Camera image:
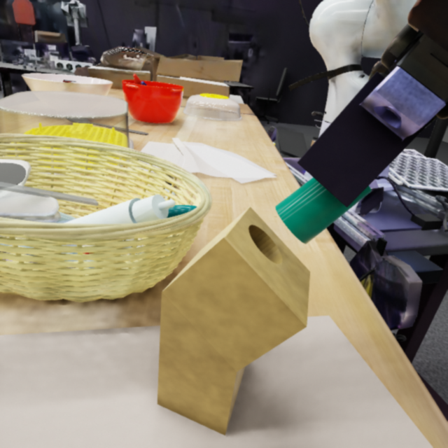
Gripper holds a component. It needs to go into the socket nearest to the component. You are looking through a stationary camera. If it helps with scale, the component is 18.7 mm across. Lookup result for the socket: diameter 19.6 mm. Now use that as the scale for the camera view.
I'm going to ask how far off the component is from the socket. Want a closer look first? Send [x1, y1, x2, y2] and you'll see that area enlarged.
[220, 180, 370, 330]
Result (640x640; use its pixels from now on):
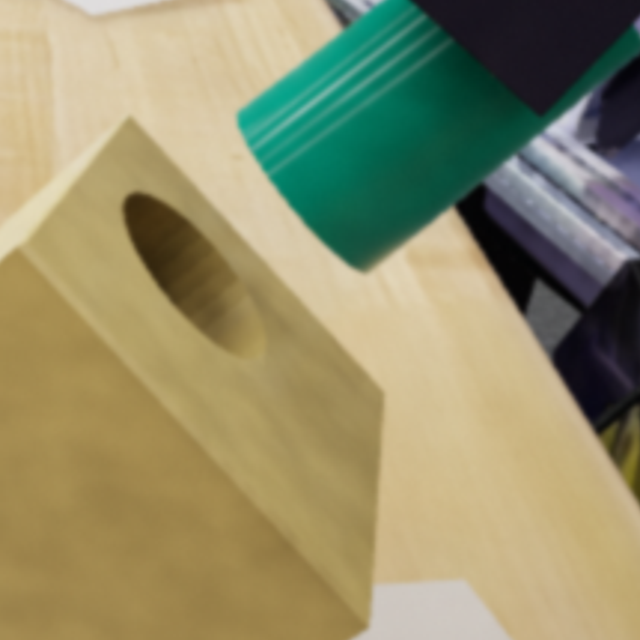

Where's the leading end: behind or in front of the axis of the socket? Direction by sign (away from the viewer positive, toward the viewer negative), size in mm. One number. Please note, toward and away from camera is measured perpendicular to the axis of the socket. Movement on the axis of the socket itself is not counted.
-0.1

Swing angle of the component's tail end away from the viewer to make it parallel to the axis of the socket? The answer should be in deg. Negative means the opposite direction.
-4

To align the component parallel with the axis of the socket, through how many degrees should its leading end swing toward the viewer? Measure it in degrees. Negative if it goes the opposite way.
-4

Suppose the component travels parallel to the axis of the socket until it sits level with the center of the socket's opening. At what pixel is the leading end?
(198, 277)

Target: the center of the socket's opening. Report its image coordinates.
(195, 273)

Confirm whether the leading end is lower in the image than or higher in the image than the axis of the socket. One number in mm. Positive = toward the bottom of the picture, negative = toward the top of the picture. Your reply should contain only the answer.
0.4

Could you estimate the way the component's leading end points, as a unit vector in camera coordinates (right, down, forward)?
[-0.72, 0.62, 0.32]

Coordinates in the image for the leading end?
(303, 191)

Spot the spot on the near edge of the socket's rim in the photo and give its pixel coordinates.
(166, 297)

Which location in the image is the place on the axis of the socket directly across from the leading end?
(300, 188)
